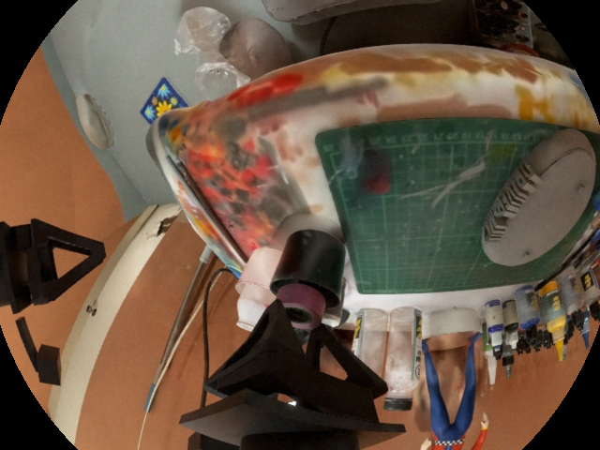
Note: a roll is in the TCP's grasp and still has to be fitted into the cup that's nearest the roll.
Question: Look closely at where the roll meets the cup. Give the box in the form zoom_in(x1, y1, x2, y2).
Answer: zoom_in(230, 250, 370, 390)
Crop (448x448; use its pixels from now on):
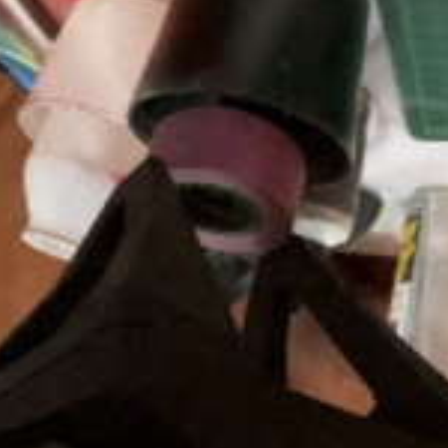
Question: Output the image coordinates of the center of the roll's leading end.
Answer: [229, 155]
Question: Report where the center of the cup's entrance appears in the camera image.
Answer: [237, 147]
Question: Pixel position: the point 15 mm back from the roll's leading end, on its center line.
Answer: [215, 202]
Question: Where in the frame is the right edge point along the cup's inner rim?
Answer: [346, 172]
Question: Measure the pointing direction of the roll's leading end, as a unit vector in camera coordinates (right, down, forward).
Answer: [0.23, -0.58, 0.78]
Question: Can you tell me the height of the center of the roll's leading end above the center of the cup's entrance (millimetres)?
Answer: 6.1 mm
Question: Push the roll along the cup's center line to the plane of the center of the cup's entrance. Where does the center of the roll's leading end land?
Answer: [234, 135]
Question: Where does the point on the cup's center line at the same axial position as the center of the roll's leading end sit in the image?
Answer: [232, 167]
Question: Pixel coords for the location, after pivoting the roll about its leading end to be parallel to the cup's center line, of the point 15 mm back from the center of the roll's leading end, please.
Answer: [215, 207]
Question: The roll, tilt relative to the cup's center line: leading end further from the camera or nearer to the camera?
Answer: further
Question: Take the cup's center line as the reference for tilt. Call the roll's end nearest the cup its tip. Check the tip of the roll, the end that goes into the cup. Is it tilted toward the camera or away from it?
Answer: Away from it
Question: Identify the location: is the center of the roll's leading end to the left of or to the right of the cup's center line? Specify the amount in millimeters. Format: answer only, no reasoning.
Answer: left, 1.6 mm
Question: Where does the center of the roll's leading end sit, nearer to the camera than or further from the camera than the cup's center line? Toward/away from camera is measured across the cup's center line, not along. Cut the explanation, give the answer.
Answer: nearer
